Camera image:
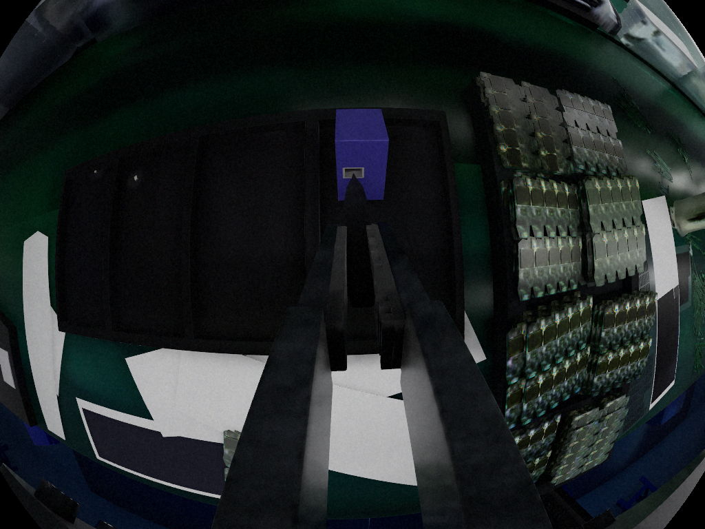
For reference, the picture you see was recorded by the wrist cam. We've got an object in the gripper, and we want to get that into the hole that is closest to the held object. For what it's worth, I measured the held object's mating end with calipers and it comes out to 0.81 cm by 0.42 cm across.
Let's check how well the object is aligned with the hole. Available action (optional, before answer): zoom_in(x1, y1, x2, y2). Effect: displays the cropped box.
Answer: zoom_in(300, 130, 400, 230)
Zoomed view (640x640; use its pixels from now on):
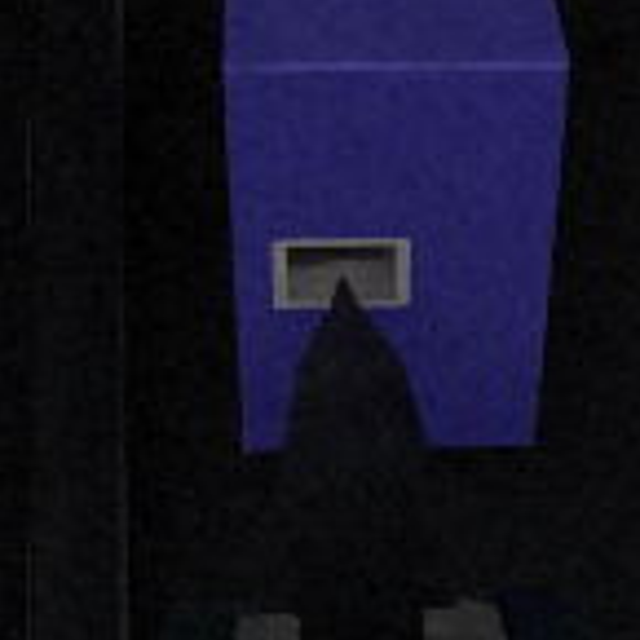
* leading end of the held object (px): [343, 286]
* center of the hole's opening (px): [341, 273]
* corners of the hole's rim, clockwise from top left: [285, 247], [396, 245], [395, 299], [287, 301]
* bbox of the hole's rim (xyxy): [285, 245, 396, 301]
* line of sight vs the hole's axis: 37 deg
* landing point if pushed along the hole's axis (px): [341, 251]

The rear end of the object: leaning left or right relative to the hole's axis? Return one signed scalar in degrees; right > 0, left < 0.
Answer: 0

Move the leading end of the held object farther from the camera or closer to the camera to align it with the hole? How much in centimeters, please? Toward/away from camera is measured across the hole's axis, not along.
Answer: farther, 0.28 cm

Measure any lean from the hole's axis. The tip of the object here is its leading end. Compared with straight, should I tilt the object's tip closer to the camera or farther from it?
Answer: Closer to the camera.

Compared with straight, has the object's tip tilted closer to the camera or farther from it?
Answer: Farther from the camera.
